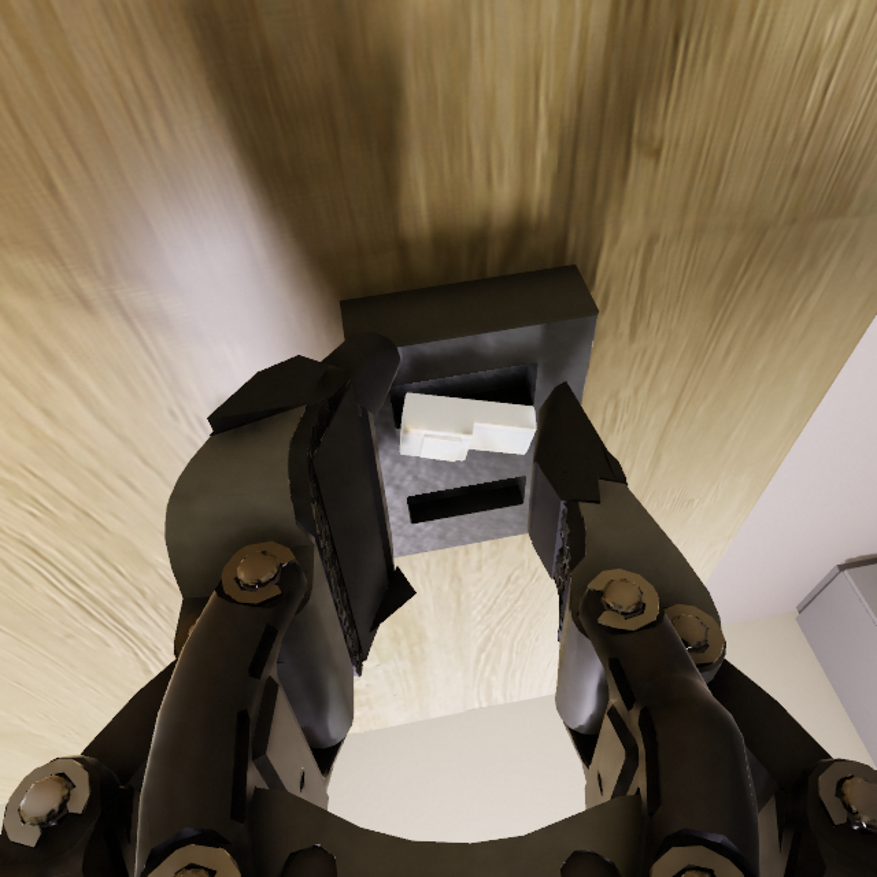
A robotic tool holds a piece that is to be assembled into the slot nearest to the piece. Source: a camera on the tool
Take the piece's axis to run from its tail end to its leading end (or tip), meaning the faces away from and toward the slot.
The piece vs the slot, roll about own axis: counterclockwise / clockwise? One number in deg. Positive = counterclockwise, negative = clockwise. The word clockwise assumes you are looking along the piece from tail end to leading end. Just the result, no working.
-11
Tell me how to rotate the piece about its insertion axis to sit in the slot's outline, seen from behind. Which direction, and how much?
Counterclockwise, 11 degrees
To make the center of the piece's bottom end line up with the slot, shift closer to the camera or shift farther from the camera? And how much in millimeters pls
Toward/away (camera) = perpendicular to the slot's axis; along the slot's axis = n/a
Closer, 0.6 mm
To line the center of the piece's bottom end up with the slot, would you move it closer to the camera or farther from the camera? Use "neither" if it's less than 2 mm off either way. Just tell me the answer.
neither
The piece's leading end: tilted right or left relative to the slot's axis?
Right
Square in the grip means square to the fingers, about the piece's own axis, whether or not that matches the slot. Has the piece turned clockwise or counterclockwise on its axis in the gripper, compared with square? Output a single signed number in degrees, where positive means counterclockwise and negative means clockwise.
-12
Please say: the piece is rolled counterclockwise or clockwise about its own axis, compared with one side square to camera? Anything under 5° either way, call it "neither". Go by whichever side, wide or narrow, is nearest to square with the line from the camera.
Clockwise
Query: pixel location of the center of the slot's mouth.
(464, 396)
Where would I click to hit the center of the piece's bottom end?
(467, 412)
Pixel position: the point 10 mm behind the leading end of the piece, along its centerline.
(467, 452)
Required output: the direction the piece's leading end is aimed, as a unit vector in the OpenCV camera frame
[0.01, -0.79, 0.61]
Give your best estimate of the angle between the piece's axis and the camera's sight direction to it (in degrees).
50°
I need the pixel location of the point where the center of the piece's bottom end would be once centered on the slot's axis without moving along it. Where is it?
(468, 410)
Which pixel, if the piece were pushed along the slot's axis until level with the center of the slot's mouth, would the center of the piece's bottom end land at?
(463, 399)
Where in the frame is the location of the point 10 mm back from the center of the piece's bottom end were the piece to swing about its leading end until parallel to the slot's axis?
(477, 451)
